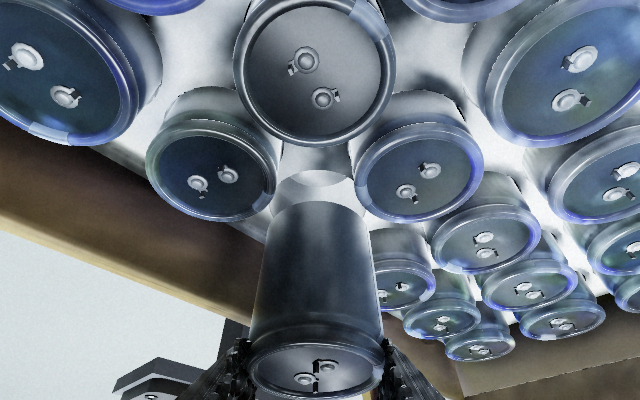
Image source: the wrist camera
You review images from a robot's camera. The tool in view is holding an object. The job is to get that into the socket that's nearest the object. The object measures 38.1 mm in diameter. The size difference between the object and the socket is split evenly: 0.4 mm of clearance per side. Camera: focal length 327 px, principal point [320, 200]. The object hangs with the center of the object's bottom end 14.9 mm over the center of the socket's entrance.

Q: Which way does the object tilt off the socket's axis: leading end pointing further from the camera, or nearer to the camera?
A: further
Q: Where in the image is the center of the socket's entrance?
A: [318, 207]
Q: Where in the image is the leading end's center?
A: [318, 236]
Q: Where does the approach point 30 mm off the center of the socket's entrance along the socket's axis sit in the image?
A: [317, 270]
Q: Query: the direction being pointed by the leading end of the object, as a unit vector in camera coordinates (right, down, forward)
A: [0.01, -0.65, 0.76]
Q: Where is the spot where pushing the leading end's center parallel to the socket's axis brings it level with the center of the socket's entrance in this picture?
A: [318, 208]
